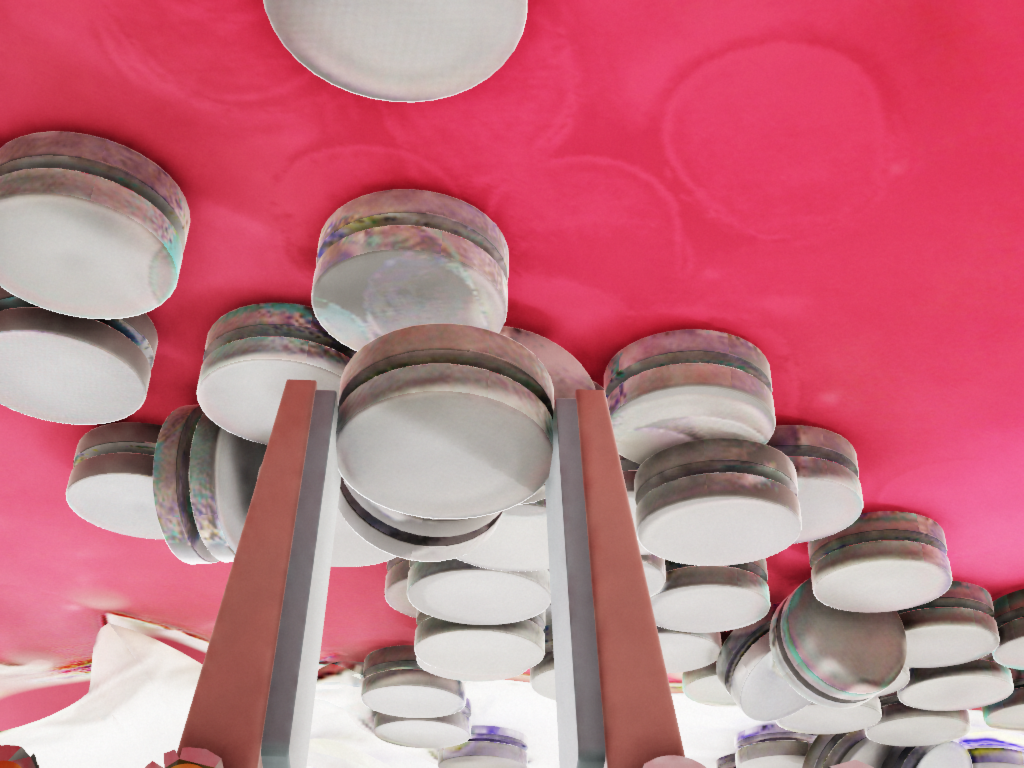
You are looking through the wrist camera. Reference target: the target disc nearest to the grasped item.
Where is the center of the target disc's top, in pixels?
[409, 311]
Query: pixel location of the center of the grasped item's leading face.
[447, 392]
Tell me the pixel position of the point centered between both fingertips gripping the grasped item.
[444, 443]
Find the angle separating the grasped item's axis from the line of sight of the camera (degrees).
52
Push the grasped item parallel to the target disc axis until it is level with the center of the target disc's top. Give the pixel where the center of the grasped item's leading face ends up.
[454, 287]
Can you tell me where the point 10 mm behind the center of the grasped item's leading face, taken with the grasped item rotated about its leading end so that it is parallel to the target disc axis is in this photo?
[443, 448]
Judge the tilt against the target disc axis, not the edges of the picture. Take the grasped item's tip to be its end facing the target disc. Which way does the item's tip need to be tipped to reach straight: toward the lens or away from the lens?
Toward the lens, by 7°.
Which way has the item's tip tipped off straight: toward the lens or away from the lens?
Away from the lens, by 7°.
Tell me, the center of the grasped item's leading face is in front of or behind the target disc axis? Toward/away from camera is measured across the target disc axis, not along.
in front
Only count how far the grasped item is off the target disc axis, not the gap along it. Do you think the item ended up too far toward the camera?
Yes
